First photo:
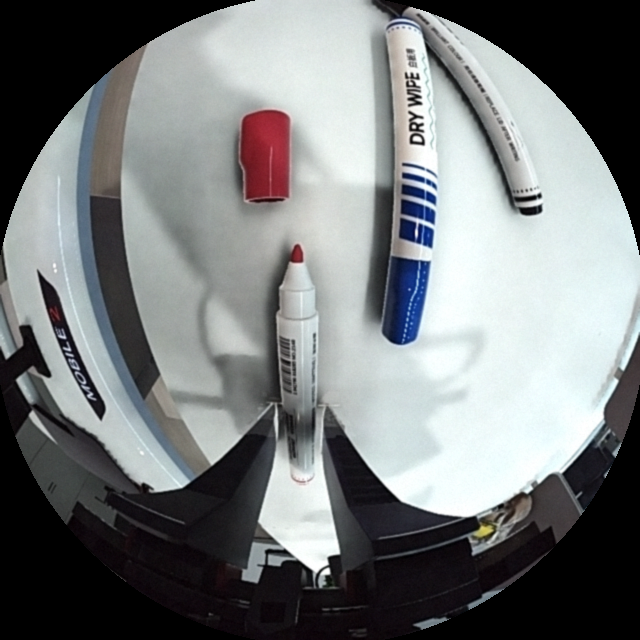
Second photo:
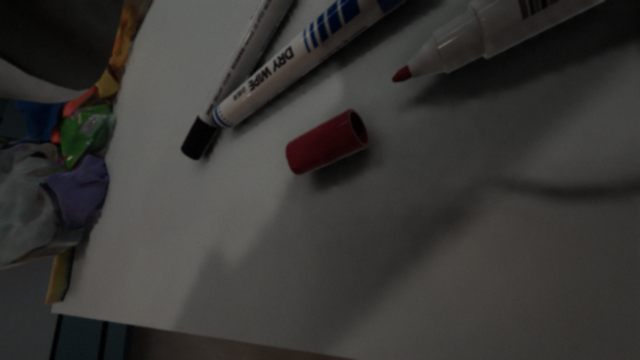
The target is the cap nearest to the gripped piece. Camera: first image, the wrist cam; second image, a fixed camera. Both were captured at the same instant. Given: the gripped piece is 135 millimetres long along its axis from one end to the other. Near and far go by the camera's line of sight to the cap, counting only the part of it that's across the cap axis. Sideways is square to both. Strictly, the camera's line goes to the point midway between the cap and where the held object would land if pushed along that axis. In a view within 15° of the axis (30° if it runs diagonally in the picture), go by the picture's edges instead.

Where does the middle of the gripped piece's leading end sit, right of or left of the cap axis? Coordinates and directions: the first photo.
Right
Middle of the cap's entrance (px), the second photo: [359, 127]
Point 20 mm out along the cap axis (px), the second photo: [416, 99]
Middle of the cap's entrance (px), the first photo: [267, 200]
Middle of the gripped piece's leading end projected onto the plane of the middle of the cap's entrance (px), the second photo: [352, 103]
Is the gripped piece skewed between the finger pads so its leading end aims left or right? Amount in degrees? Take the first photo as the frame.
Right, 1.0°
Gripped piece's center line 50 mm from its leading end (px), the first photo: [298, 374]
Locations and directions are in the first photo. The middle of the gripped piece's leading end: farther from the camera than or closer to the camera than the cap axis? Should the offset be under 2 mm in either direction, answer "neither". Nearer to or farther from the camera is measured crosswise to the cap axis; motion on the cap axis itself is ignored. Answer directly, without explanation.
Closer
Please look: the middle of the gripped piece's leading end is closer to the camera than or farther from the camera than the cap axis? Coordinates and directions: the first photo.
Closer
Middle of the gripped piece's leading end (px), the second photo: [392, 80]
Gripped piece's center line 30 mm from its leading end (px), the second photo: [508, 14]
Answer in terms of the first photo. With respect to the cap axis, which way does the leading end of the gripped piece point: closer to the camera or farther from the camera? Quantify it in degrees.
Farther, 1.9°
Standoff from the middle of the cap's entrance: 15 mm
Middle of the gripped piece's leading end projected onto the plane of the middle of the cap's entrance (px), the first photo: [297, 198]
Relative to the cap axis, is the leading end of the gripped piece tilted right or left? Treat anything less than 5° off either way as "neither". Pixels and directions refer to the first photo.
neither
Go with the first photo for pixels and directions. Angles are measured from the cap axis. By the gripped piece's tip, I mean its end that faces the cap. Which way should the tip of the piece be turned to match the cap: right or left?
Left
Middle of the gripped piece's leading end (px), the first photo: [297, 244]
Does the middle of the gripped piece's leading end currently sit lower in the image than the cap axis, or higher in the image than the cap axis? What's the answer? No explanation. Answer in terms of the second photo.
Higher
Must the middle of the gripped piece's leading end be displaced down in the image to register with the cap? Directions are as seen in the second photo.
Yes
